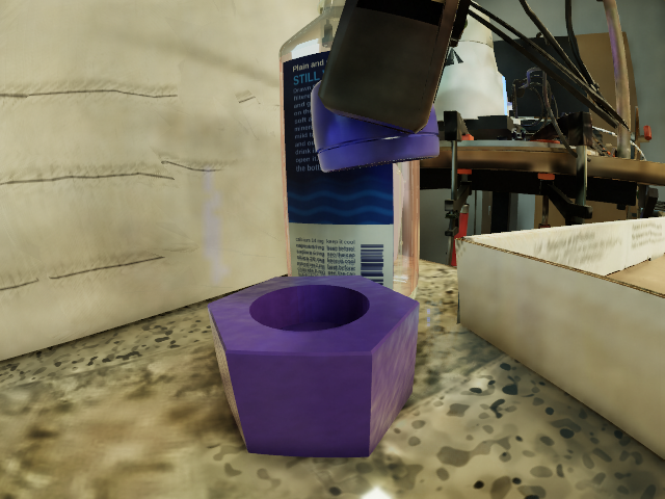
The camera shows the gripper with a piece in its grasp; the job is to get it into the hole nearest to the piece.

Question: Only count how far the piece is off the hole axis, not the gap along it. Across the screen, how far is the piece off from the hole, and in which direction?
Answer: 19.6 mm to the right

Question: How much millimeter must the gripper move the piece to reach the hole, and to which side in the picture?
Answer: 19.6 mm to the left

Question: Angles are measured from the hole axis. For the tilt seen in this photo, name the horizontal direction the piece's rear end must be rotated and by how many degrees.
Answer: Right, 7.0°

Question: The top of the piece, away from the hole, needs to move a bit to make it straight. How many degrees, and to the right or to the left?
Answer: 7.0° to the right
